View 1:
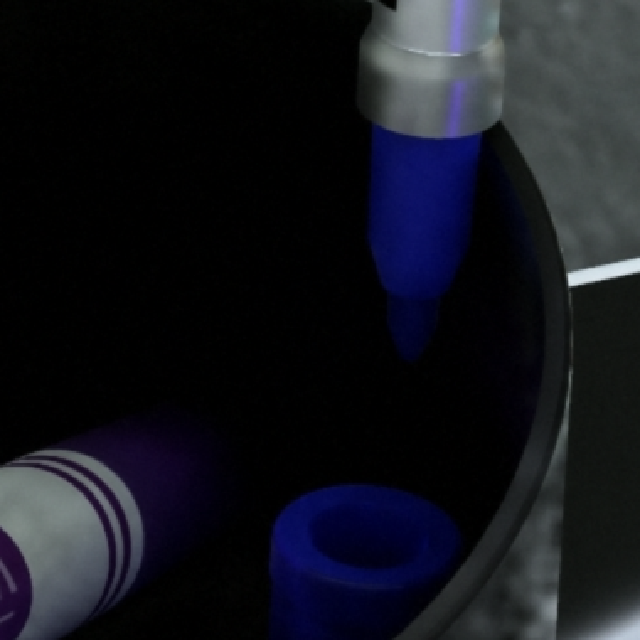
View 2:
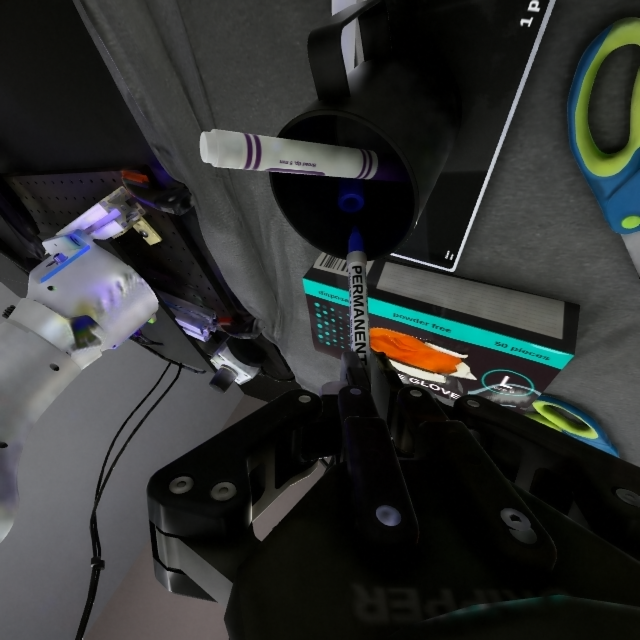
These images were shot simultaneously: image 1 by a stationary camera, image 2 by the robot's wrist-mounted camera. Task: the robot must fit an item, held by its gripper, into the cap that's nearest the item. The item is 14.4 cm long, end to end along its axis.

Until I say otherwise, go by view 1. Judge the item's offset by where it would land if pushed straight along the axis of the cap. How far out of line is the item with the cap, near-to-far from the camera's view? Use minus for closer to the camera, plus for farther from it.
+3 mm
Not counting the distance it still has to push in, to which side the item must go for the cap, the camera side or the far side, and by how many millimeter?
To the camera side, 3 mm.
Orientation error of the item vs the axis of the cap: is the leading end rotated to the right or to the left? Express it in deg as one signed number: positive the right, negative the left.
1
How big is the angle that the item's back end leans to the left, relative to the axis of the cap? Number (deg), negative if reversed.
1
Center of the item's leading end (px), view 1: [409, 357]
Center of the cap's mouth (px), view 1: [368, 534]
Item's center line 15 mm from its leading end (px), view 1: [422, 195]
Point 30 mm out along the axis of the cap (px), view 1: [396, 219]
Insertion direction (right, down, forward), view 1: [-0.10, 0.87, 0.49]
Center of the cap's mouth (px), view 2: [351, 203]
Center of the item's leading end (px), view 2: [355, 226]
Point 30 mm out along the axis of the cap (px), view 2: [351, 242]
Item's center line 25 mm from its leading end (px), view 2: [356, 259]
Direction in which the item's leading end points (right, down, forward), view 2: [0.01, -0.89, 0.45]
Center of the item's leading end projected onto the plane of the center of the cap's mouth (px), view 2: [354, 206]
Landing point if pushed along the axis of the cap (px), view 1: [394, 517]
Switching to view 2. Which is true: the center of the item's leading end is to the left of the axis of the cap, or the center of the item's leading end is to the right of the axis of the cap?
Right
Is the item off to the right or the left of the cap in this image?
The right
